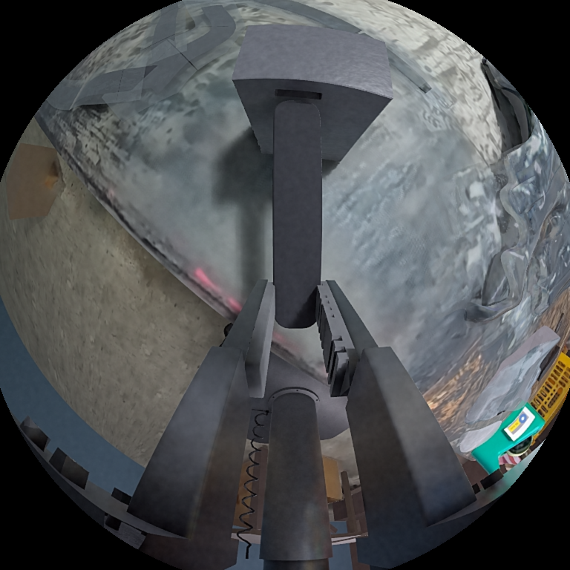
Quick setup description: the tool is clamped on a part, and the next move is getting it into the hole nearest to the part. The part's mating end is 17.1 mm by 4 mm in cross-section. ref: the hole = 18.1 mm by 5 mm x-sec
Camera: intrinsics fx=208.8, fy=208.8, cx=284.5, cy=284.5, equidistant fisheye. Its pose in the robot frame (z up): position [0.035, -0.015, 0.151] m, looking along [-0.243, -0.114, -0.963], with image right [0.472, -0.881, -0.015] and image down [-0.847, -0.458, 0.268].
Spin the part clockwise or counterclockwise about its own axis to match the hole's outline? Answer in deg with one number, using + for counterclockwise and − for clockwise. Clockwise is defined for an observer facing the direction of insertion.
+1
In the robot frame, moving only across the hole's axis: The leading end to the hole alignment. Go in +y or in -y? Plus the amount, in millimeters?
0 mm
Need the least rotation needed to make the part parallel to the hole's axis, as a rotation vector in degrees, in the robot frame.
[0, -1, -5]
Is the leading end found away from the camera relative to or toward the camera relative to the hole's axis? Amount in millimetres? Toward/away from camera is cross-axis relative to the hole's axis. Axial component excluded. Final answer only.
Away, 2 mm
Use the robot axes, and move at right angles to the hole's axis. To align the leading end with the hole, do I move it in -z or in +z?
+z
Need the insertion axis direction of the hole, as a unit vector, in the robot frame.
[0.92, 0.39, 0.00]
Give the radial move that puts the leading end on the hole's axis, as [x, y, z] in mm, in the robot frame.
[0.1, -0.3, 1.9]
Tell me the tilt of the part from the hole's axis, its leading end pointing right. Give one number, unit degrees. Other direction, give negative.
-5
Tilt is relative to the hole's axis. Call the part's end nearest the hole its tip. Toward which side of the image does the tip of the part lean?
Left
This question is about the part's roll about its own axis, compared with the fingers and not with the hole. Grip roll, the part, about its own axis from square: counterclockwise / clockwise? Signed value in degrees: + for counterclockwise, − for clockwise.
-1
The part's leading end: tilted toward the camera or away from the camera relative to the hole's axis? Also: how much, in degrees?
Away, 1°
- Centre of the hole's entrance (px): (298, 93)
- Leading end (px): (296, 102)
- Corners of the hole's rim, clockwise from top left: (273, 89), (322, 93), (321, 100), (274, 96)
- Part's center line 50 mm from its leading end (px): (296, 225)
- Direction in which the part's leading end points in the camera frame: [0.00, -0.97, -0.25]
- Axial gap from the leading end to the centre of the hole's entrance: 3 mm
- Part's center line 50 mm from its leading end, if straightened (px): (284, 224)
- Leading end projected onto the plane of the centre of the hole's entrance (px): (297, 96)
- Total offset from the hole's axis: 2 mm
